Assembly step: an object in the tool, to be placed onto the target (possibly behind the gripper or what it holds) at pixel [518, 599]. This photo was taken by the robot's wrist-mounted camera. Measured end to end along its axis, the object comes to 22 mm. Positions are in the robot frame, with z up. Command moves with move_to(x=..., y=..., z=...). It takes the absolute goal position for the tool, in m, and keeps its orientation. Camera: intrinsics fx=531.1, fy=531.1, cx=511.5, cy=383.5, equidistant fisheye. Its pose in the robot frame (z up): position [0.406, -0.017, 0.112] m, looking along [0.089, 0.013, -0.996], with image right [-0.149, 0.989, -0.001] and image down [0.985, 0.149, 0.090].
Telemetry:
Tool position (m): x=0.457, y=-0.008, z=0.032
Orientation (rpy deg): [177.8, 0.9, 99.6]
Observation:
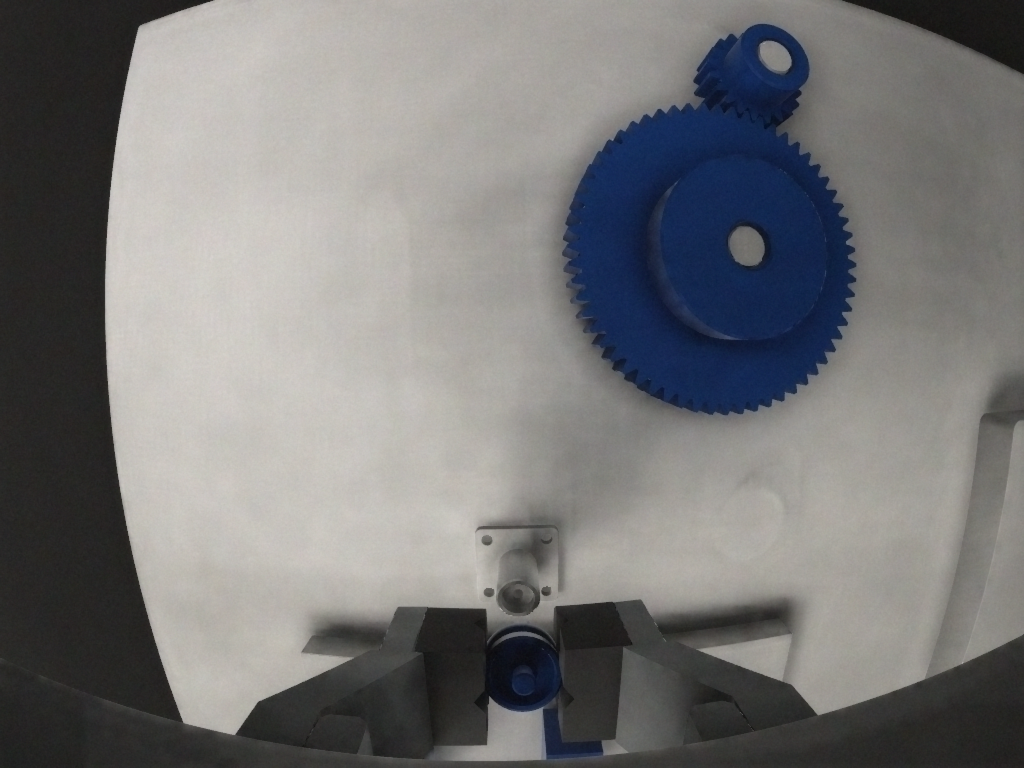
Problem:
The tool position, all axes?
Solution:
x=0.457, y=-0.008, z=0.032
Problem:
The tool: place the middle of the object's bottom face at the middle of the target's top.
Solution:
move_to(x=0.448, y=-0.010, z=0.025)
